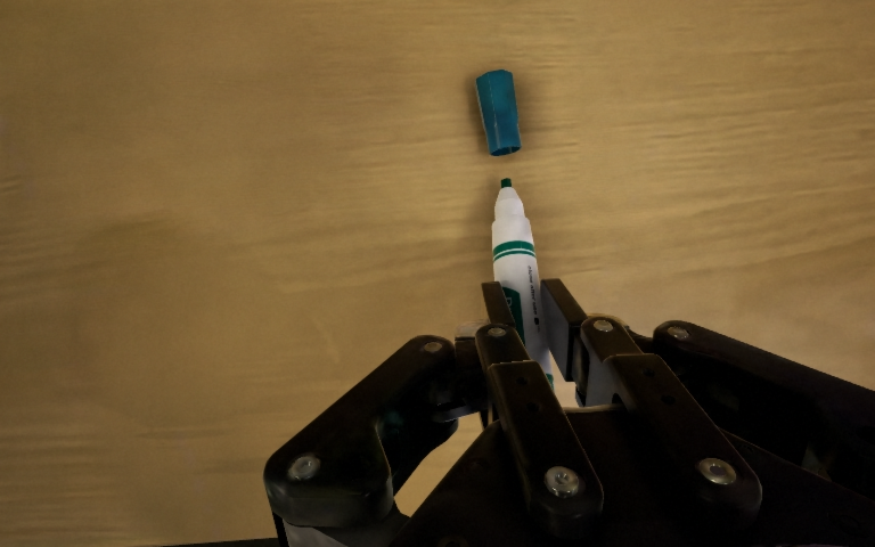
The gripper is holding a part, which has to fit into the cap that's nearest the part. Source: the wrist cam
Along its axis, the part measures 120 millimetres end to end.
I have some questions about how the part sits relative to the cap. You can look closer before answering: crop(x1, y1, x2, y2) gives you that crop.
crop(430, 140, 560, 270)
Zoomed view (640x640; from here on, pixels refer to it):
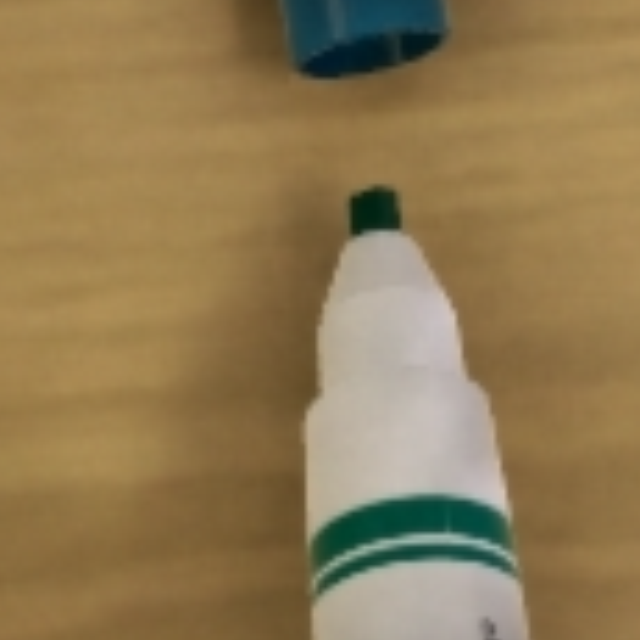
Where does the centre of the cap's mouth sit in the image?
[371, 54]
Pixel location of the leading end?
[375, 186]
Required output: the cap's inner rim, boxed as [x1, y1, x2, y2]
[300, 30, 443, 76]
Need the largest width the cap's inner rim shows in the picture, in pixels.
146
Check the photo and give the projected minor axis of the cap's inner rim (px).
35
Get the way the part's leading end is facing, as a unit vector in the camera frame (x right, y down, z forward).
[-0.02, -0.91, 0.42]
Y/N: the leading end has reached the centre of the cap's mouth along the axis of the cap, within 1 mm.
No
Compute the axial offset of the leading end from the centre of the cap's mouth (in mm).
11.7
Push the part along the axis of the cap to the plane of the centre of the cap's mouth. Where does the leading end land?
[354, 58]
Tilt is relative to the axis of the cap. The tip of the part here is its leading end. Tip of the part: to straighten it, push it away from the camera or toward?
Toward
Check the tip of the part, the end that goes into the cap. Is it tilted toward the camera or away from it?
Away from it
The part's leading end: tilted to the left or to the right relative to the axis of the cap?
Right
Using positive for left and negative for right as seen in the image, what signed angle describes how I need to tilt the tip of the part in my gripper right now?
2.8°
